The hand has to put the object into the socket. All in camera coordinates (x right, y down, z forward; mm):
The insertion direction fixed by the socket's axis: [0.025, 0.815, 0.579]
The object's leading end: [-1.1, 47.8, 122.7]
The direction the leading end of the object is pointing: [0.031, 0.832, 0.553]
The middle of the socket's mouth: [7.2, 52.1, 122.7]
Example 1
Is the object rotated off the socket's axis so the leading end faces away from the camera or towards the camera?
towards

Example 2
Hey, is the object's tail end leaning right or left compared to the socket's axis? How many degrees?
0°

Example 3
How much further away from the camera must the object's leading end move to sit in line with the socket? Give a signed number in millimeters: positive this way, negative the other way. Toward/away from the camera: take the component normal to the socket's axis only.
-2.5

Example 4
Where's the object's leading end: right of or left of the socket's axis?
left
